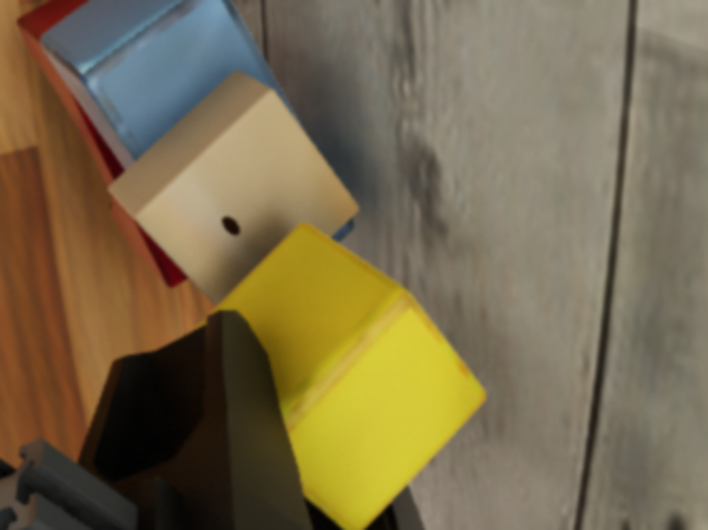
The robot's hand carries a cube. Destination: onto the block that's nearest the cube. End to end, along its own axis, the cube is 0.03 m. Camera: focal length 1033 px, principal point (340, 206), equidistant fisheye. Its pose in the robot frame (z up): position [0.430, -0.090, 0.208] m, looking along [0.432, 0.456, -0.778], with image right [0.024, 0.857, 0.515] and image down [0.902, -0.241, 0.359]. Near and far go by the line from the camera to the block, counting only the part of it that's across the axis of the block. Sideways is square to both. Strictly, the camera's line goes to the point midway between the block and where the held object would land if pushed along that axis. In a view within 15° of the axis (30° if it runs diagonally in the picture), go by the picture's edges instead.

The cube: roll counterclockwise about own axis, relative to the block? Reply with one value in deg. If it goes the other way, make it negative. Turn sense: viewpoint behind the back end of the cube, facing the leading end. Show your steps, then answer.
Across its leading end, its midline runs from (216, 401) to (345, 270)
Matched to the block, that would run from (215, 400) to (345, 270)
So it's rolled about 1° counterclockwise
So: 1
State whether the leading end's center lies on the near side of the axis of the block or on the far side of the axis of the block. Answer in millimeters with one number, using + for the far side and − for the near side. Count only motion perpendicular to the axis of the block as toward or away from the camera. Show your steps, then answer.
Leading end at (280, 335), block at (255, 214)
Gap along the axis ≈ 10.5 mm
Pushed straight on, it lands at (251, 306)
Its miss has a component of 58.9 px to the far side
Scale that way ≈ 4.87 px/mm
Offset = 58.9 / 4.87 = 12.1 mm
So: 12.1
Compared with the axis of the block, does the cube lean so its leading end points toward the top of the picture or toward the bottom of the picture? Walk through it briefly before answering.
Leading end at (280, 335)
20 mm back along its center line: (347, 394)
If it were straight, that would be at (345, 397)
The difference has a component of 3.7 px toward the top of the picture
At about 6.86 px/mm, that's 3.7 / 6.86 = 0.5 mm
Its back end leans asin(0.5 / 20) = 1° that way, so its leading end points toward the bottom of the picture
So: Down
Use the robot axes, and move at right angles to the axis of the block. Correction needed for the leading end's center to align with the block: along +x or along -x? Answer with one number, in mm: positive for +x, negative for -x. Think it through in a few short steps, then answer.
Move toward the bottom of the picture ≈ -11.8 mm, along [0.61, -0.79, 0.00]
Move to the far side ≈ -12.1 mm, along [0.79, 0.61, 0.00]
x: -11.8 × 0.61 + -12.1 × 0.79 = -16.8 mm
So: -16.8
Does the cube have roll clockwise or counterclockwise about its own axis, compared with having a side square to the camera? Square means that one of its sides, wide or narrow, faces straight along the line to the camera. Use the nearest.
Clockwise
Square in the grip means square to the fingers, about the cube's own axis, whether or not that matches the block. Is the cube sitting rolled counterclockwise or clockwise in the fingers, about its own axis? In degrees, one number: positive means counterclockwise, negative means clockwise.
-1
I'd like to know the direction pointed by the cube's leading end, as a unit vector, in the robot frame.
[0.03, -0.01, -1.00]
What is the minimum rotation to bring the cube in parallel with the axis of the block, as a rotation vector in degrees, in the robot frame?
[1, 1, 0]
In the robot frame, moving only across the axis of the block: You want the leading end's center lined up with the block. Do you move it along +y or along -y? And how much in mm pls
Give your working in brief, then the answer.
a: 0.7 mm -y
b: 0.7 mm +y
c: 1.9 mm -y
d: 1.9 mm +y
Move toward the bottom of the picture ≈ -11.8 mm, along [0.61, -0.79, 0.00]
Move to the far side ≈ -12.1 mm, along [0.79, 0.61, 0.00]
y: -11.8 × -0.79 + -12.1 × 0.61 = 1.9 mm
So: d
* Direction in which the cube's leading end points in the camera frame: [-0.53, -0.33, 0.78]
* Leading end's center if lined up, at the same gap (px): (286, 239)
